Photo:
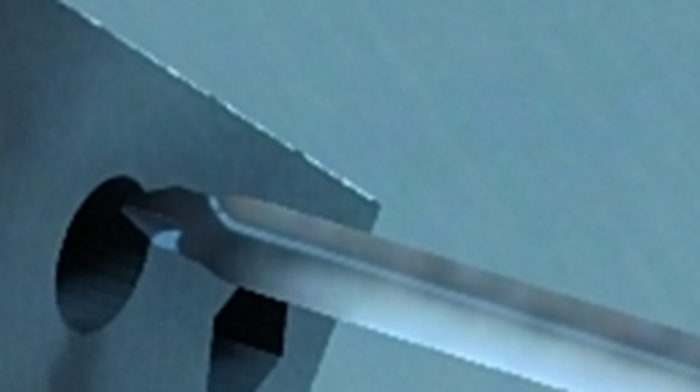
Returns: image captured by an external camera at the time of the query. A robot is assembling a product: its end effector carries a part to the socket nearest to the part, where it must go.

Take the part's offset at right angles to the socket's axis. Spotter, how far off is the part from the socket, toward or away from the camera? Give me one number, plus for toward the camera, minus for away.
+1.4 mm

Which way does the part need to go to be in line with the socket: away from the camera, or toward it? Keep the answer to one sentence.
It needs to go away from the camera.

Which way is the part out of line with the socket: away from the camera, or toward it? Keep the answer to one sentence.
It is out of line toward the camera.

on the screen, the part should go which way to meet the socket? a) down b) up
a

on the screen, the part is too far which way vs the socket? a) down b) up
b
